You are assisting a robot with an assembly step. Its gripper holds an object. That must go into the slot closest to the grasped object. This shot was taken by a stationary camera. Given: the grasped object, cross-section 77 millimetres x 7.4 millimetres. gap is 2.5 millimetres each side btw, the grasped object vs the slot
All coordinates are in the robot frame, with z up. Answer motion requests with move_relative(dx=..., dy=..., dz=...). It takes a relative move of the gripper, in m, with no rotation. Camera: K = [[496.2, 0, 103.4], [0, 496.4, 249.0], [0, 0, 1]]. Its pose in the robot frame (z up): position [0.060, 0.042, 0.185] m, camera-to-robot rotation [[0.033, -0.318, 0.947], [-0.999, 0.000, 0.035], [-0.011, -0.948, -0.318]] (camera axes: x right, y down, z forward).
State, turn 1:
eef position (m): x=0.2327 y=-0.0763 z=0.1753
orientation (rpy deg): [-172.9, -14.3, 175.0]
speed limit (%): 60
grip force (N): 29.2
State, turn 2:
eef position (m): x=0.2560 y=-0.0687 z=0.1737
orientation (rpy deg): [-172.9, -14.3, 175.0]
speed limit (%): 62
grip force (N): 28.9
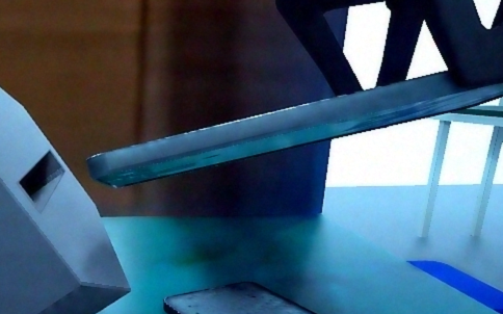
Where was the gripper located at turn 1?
x=0.2327 y=-0.0763 z=0.1753

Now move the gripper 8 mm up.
move_relative(dx=0.0000, dy=0.0000, dz=0.0080)
